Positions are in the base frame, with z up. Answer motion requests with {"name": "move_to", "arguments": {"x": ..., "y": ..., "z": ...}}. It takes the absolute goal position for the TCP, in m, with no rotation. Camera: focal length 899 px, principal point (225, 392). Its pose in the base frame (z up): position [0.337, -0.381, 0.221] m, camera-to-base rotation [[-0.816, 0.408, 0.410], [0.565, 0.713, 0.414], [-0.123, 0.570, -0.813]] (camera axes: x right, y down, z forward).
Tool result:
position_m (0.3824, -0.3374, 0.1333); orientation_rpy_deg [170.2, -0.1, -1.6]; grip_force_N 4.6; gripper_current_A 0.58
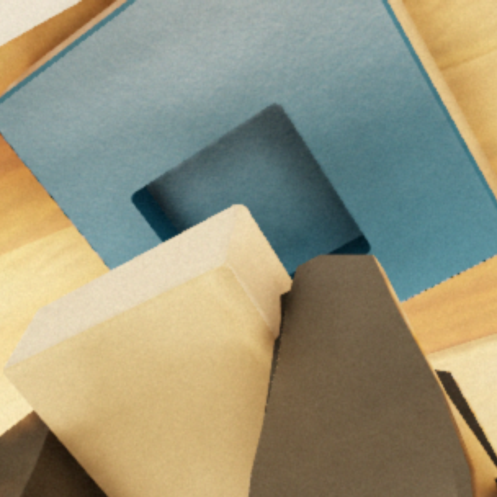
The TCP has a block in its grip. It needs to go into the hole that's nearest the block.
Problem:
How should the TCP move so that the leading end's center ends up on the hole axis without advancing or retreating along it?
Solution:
{"name": "move_to", "arguments": {"x": 0.3870, "y": -0.3303, "z": 0.1333}}

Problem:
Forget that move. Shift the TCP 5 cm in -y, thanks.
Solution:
{"name": "move_to", "arguments": {"x": 0.3824, "y": -0.3874, "z": 0.1333}}
